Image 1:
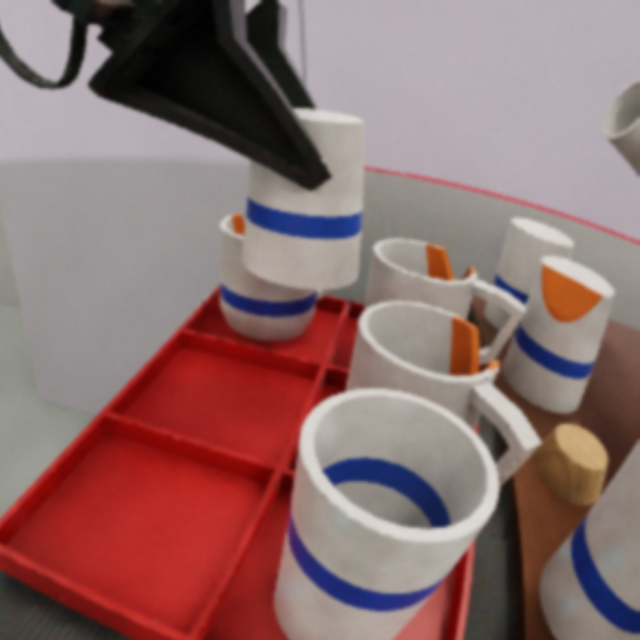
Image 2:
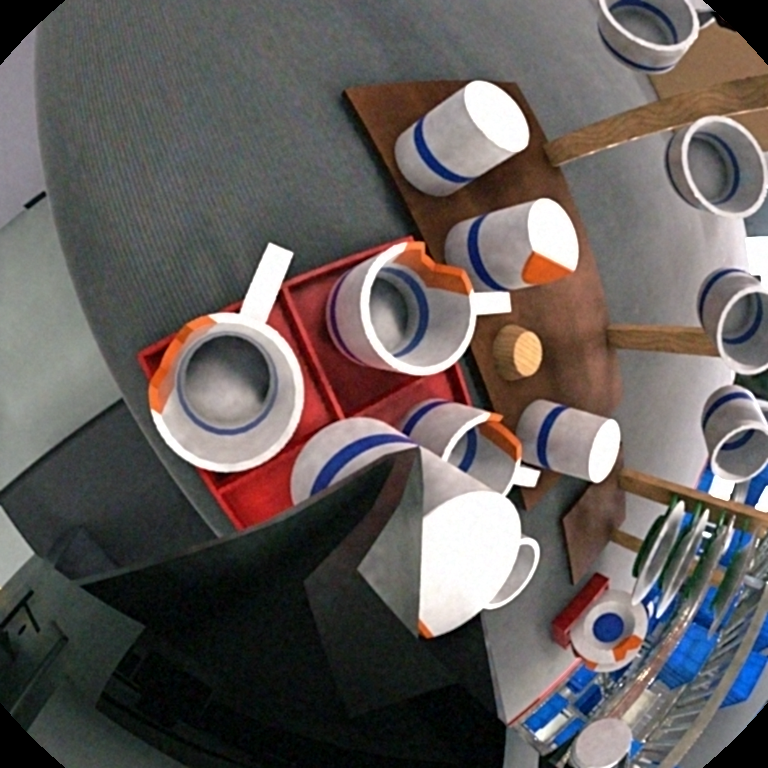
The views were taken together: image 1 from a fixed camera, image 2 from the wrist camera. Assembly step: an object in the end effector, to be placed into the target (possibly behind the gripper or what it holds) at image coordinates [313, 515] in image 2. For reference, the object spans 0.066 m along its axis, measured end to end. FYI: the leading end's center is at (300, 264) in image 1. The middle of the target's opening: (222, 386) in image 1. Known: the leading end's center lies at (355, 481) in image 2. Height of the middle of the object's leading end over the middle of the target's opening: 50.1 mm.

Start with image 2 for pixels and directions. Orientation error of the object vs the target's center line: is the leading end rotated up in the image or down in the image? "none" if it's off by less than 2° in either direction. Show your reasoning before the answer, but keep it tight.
Leading end at (355, 481)
50 mm back along its center line: (422, 543)
If it were straight, that would be at (420, 545)
The difference has a component of 0.7 px up in the image
At about 2.91 px/mm, that's 0.7 / 2.91 = 0.2 mm
Its tail end leans asin(0.2 / 50) = 0° that way
So: none
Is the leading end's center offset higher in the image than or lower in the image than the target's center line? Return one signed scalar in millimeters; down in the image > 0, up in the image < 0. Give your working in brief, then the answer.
Leading end at (355, 481), target at (313, 515)
Gap along the axis ≈ 50.1 mm
Pushed straight in, it lands at (321, 445)
Its miss has a component of 67.9 px up in the image
Scale that way ≈ 1.68 px/mm
Offset = 67.9 / 1.68 = 40.4 mm
So: -40.4
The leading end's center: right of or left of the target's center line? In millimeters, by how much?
7.0 mm right
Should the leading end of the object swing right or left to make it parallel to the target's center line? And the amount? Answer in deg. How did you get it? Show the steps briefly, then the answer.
Leading end at (355, 481)
50 mm back along its center line: (422, 543)
If it were straight, that would be at (420, 545)
The difference has a component of 2.2 px right
At about 3.25 px/mm, that's 2.2 / 3.25 = 0.7 mm
Its tail end leans asin(0.7 / 50) = 1° that way, so its leading end points left
So: 1° right
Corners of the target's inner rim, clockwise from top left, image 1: (181, 331), (321, 365), (277, 465), (107, 411)
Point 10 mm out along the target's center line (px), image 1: (223, 367)
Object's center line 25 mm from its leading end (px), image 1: (304, 210)
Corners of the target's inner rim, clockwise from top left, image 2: (219, 494), (343, 426), (393, 526), (290, 588)
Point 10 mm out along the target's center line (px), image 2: (318, 523)
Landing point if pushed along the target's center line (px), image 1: (290, 360)
